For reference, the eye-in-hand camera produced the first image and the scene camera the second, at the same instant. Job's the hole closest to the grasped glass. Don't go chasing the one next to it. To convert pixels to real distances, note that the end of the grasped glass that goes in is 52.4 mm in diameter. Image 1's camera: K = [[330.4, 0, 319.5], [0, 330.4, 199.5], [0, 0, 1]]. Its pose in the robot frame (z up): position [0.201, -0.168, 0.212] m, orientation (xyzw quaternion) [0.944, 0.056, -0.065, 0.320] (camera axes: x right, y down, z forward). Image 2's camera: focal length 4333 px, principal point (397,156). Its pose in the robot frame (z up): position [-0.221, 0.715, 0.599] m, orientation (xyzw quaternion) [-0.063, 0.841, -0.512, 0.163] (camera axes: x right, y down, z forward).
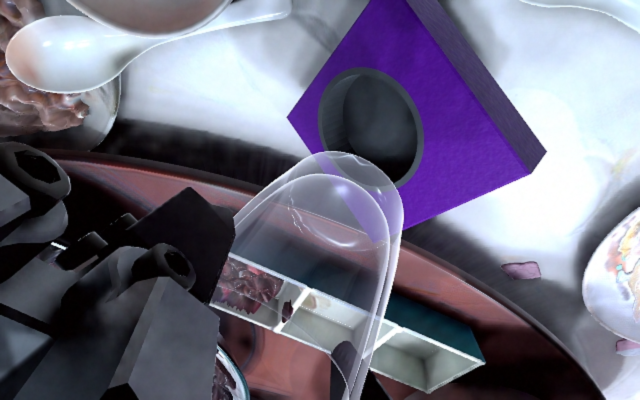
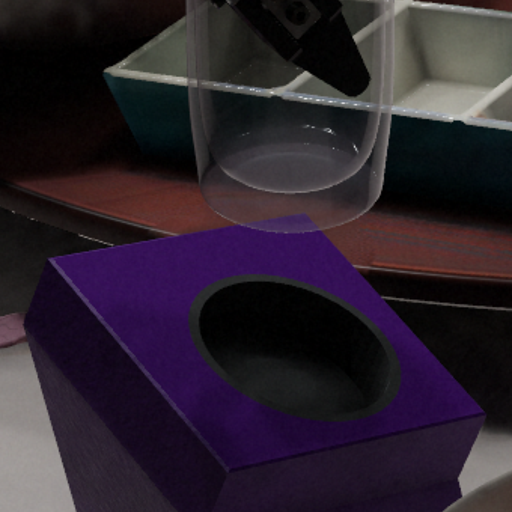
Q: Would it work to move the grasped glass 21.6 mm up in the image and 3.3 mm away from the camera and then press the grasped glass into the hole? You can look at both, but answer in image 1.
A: No. Swing the grasped glass's back end 14° up in the image and 14° away from the camera, pivoting on its leading end. Then make that move, and slide it straight in.
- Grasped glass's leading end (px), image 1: (342,205)
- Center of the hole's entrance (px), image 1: (364,134)
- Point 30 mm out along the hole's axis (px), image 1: (323,155)
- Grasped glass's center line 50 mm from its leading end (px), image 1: (285,301)
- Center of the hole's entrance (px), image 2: (295,346)
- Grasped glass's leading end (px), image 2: (291,187)
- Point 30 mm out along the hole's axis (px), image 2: (330,261)
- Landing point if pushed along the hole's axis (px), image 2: (246,296)
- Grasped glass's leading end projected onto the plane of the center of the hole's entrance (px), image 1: (392,170)

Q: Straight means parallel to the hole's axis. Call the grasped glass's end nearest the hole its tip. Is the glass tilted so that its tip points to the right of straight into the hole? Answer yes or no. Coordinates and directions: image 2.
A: yes

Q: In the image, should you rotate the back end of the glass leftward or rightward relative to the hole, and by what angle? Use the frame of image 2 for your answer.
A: Rightward, 19°
